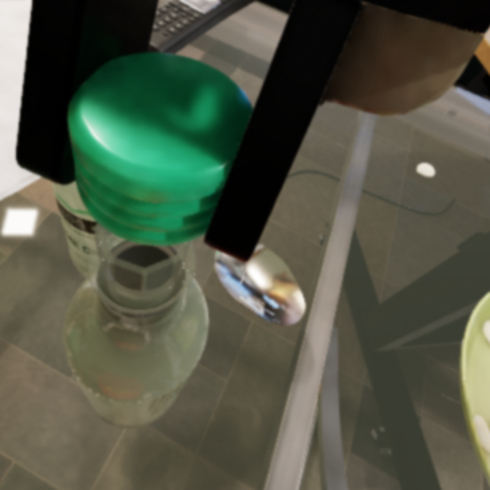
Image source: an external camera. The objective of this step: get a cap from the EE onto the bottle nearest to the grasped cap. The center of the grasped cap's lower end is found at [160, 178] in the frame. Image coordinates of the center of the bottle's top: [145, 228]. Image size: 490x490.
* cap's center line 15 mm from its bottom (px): [167, 114]
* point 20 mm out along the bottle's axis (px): [149, 172]
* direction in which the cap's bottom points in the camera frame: [-0.21, 0.61, 0.76]
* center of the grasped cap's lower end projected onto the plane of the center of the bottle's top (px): [154, 236]
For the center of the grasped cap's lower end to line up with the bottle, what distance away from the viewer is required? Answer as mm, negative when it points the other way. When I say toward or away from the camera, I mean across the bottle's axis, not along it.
1.9
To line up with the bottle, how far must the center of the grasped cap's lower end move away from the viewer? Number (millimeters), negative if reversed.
1.9
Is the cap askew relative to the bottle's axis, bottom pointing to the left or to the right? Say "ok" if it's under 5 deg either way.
ok
